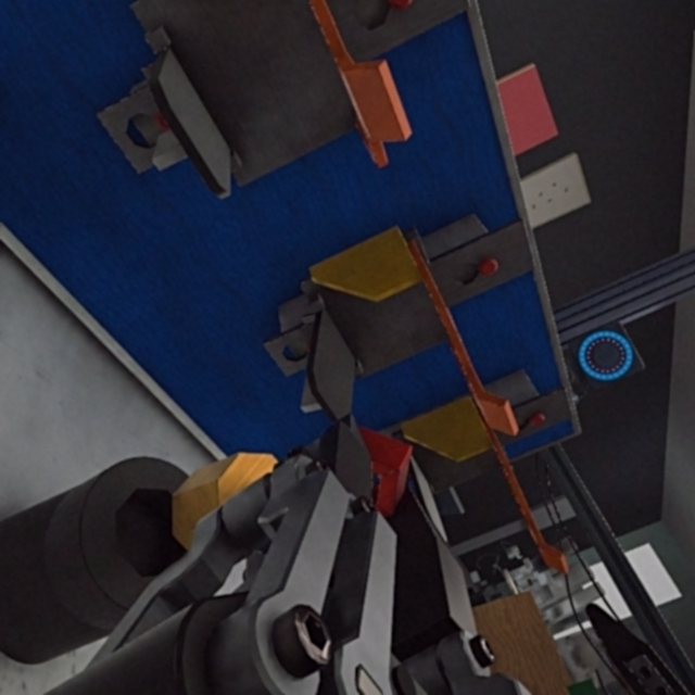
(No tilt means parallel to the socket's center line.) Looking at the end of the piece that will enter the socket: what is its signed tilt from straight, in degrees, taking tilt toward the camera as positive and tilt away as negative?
-11°

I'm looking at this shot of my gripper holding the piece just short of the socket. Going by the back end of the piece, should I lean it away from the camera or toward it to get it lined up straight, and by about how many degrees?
Away from the camera, 11°

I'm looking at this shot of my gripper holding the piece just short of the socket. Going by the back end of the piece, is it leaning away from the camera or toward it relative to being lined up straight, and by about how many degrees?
Toward the camera, 11°

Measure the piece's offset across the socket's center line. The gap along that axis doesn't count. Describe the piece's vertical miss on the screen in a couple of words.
Too far down

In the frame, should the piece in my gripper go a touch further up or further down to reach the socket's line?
up

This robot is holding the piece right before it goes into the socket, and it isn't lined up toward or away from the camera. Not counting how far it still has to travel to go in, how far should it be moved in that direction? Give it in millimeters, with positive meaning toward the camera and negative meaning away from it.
+5.6 mm

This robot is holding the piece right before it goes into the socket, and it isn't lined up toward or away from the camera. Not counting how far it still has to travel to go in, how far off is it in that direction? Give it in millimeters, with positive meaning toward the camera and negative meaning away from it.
-5.6 mm

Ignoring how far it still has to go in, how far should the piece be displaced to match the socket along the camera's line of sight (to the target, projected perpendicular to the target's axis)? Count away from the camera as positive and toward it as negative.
-5.6 mm

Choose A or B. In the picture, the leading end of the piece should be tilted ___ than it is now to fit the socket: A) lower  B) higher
A

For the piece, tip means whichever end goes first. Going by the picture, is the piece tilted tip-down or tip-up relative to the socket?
tip-up

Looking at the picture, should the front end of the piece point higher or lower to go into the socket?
lower
